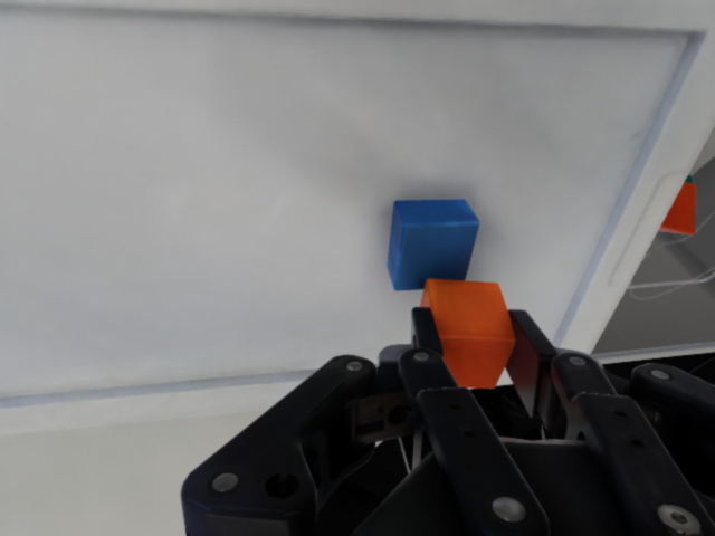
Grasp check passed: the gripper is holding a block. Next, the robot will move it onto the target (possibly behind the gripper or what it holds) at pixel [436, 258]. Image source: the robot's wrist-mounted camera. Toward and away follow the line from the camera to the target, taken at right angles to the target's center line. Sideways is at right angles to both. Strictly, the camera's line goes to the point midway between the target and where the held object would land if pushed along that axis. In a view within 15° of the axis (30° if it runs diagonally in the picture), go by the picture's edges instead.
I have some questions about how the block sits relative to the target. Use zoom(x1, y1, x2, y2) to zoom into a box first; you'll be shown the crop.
zoom(310, 170, 570, 430)
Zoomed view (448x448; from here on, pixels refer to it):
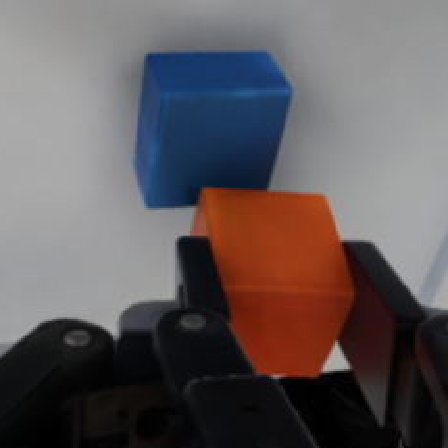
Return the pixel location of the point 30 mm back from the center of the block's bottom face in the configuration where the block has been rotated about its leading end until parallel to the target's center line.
[295, 331]
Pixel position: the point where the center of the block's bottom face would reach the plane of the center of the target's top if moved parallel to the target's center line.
[243, 222]
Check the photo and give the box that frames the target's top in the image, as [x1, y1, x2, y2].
[145, 88, 297, 212]
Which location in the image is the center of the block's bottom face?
[249, 234]
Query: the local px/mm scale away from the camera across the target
3.3
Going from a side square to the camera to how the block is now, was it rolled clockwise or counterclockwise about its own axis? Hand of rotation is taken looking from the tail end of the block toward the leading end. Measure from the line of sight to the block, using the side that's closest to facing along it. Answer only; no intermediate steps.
Clockwise
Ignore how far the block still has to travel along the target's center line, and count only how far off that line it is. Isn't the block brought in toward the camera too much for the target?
No
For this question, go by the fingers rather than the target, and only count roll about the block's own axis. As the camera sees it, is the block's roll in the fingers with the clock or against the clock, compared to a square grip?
with the clock
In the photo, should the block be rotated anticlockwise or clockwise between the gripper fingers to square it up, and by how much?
It should be rotated 5° anticlockwise between the fingers.
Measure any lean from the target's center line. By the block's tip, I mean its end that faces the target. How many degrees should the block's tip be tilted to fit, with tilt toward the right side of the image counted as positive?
-10°
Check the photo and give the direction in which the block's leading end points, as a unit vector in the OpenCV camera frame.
[0.01, -0.66, 0.76]
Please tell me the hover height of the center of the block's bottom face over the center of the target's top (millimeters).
4 mm
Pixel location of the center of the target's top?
[218, 152]
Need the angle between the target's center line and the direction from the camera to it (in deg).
42°
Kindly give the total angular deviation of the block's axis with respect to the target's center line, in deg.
10°
